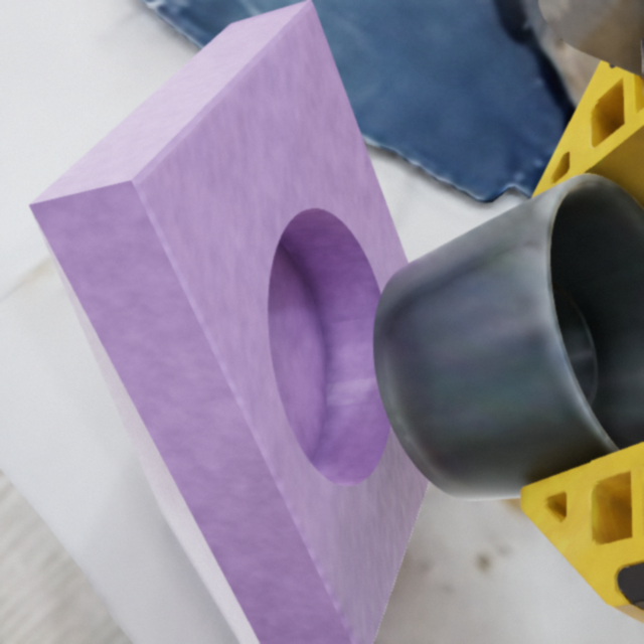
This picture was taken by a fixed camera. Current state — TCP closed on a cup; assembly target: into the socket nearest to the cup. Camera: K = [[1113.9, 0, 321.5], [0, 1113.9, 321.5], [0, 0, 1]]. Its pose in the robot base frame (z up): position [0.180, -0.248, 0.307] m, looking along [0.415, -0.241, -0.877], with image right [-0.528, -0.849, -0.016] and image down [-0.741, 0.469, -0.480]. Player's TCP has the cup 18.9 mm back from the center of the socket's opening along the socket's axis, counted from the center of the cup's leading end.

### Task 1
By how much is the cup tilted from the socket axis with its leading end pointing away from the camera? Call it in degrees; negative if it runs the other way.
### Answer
+15
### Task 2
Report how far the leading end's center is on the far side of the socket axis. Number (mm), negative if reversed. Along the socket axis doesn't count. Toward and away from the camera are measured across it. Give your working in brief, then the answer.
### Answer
Leading end at (448, 379), socket at (337, 345)
Gap along the axis ≈ 18.9 mm
Pushed straight in, it lands at (366, 389)
Its miss has a component of 22.5 px further from the camera
Scale that way ≈ 1.97 px/mm
Offset = 22.5 / 1.97 = 11.4 mm
So: +11.4
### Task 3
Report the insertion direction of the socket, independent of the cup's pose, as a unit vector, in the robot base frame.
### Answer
[0.55, 0.71, -0.44]
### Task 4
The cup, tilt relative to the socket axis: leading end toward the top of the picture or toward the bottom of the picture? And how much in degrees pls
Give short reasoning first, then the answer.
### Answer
Leading end at (448, 379)
30 mm back along its center line: (572, 343)
If it were straight, that would be at (590, 361)
The difference has a component of 20.7 px toward the top of the picture
At about 5.14 px/mm, that's 20.7 / 5.14 = 4.0 mm
Its tail end leans asin(4.0 / 30) = 8° that way, so its leading end points toward the bottom of the picture
So: down, 8°
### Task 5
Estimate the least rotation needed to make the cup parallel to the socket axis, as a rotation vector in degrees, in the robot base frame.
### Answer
[13, -10, 0]
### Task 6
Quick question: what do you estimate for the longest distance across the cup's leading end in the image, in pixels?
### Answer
244 px
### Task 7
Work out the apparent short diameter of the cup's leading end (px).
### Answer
139 px
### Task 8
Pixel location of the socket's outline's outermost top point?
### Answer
(318, 208)
